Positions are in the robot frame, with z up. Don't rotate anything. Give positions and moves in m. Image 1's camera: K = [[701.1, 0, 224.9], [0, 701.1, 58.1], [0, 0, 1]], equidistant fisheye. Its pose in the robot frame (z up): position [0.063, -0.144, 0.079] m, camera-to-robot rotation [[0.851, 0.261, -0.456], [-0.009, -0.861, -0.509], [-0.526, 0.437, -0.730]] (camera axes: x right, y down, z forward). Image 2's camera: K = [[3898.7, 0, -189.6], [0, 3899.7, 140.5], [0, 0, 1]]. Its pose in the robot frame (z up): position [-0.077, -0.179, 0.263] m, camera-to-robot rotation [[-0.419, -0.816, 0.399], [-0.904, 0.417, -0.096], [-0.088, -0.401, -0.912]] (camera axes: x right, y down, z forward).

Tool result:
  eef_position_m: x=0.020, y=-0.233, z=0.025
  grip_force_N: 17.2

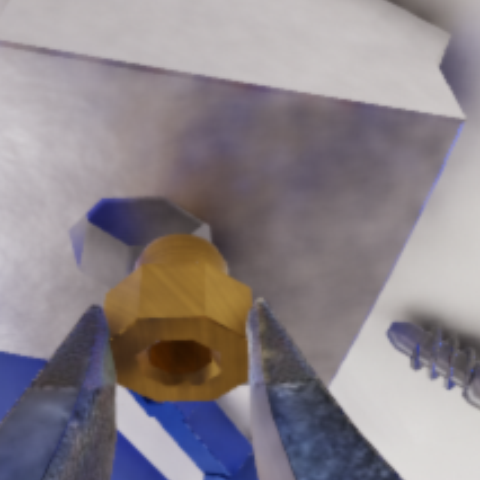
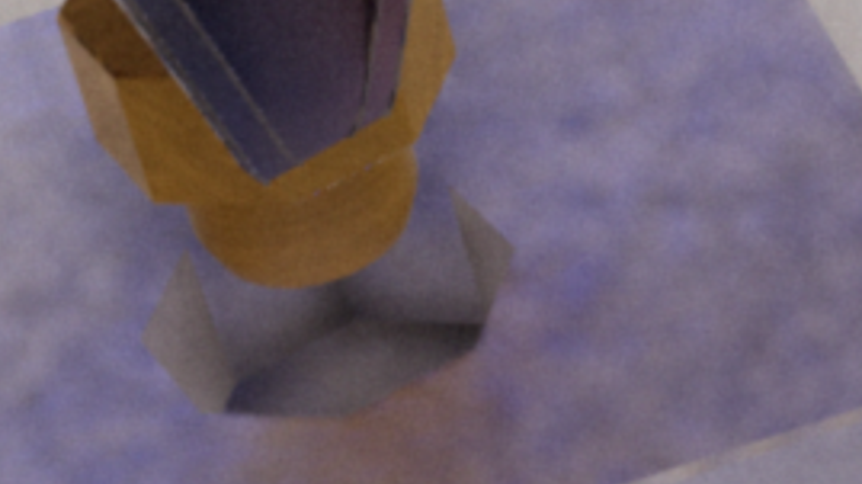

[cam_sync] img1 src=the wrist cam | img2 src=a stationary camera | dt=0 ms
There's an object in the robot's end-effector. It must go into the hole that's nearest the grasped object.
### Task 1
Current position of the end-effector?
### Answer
x=0.020, y=-0.233, z=0.025
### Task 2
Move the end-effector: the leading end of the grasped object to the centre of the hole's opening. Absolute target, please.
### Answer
x=0.014, y=-0.231, z=0.028
